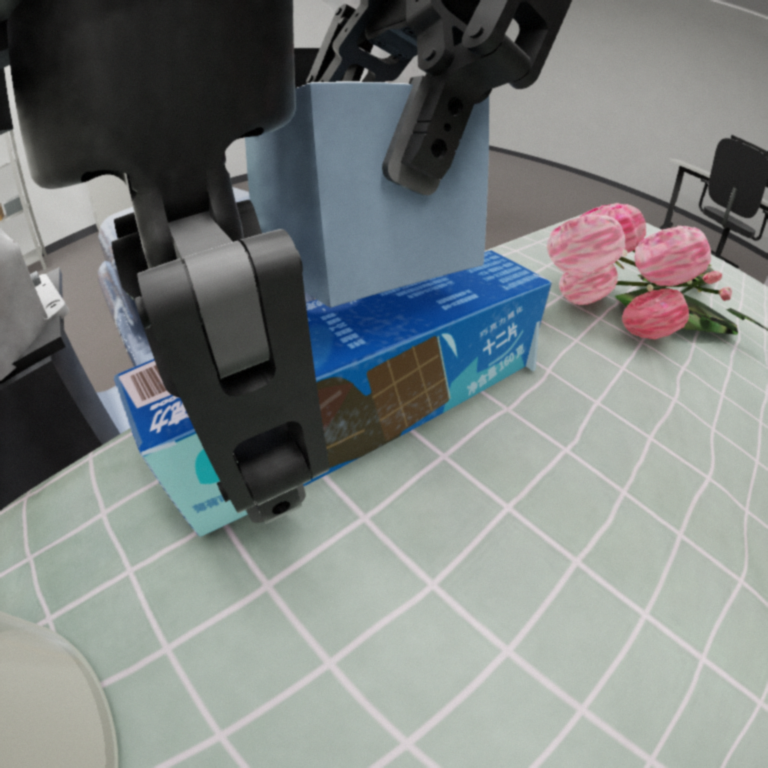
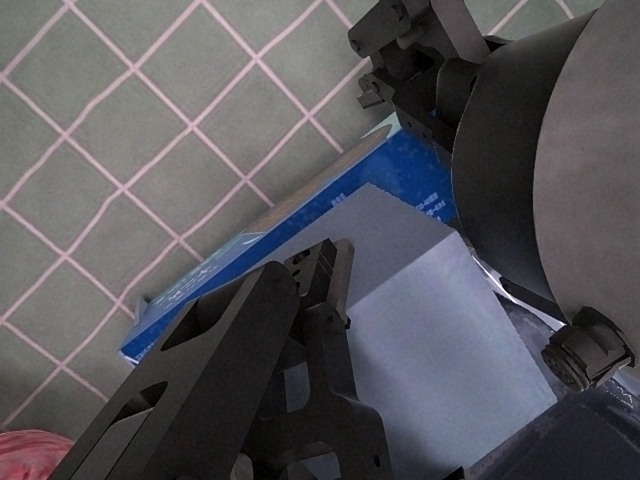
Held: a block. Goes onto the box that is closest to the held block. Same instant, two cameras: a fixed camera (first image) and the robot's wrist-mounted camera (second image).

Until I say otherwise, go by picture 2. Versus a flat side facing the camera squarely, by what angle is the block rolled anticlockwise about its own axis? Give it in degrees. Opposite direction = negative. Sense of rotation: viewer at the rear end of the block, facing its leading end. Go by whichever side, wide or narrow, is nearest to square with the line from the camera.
1
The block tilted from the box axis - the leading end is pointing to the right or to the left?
left
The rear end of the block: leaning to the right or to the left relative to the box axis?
right
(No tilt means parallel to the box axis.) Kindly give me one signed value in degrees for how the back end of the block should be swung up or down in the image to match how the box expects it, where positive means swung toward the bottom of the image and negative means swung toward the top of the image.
-6°
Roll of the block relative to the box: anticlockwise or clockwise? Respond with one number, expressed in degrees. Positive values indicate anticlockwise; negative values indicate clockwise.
-1
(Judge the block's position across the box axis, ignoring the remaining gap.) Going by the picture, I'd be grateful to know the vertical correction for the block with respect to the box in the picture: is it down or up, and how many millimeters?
Up, 19 mm
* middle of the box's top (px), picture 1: [363, 315]
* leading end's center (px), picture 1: [362, 260]
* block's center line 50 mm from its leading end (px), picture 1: [355, 146]
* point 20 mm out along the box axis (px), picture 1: [363, 272]
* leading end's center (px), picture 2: [347, 295]
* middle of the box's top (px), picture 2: [335, 244]
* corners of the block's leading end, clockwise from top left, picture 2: [223, 287], [375, 175], [454, 302], [321, 400]
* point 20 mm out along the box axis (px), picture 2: [345, 254]
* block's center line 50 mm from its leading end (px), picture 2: [389, 355]
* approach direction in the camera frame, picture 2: [-0.17, -0.19, 0.97]
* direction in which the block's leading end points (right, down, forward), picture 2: [-0.22, -0.29, 0.93]
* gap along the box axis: 17 mm
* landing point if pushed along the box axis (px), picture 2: [339, 284]
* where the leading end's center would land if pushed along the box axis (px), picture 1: [363, 293]
